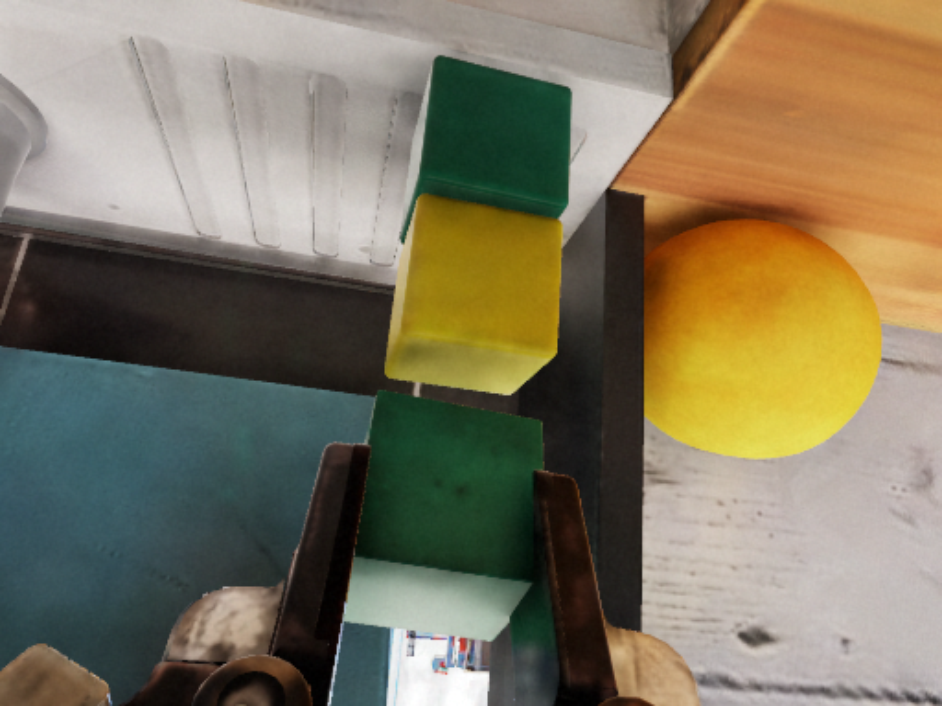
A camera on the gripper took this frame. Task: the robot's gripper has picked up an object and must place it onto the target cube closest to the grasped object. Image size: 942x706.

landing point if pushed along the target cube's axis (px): (451, 365)
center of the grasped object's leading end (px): (443, 447)
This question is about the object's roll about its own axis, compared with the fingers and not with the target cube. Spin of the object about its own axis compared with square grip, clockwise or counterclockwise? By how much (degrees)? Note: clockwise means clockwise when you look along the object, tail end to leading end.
clockwise, 4°
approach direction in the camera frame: [0.08, -0.94, 0.32]
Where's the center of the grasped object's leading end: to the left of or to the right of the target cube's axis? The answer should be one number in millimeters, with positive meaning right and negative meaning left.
-2.3
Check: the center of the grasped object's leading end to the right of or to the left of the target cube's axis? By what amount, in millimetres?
left, 2.3 mm
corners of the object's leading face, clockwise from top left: (378, 387), (543, 419), (497, 495), (356, 471)
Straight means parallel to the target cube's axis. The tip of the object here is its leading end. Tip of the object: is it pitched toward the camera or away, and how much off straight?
Away, 22°
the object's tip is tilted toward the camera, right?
no
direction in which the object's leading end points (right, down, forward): [0.05, -0.76, 0.65]
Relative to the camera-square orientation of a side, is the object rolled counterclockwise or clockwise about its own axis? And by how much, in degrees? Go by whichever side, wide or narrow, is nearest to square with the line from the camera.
clockwise, 10°
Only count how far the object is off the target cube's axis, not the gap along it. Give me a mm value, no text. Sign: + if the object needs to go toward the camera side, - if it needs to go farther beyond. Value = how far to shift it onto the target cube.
-2.3
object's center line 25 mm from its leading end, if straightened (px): (430, 588)
